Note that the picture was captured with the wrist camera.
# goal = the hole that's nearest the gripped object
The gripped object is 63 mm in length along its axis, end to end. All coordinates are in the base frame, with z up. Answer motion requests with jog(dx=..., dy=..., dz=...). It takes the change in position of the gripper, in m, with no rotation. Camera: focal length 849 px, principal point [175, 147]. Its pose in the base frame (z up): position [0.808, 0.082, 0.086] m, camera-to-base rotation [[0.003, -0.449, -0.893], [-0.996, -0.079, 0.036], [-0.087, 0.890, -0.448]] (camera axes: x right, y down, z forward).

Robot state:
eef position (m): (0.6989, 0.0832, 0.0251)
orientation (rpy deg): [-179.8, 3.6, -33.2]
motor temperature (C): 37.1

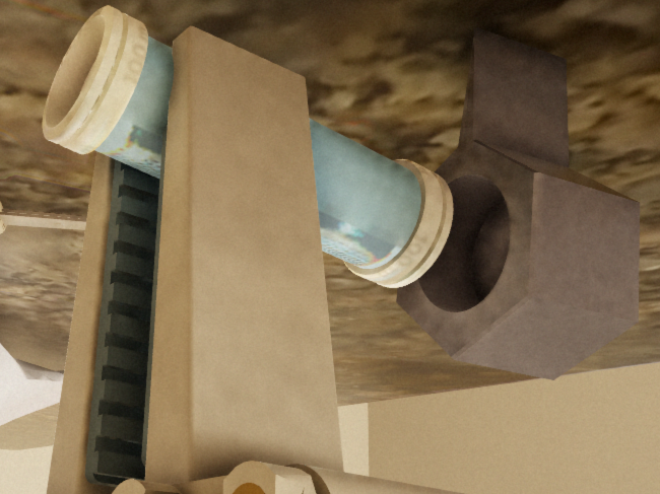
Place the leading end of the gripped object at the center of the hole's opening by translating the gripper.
jog(dx=0.0040, dy=-0.0069, dz=0.0032)
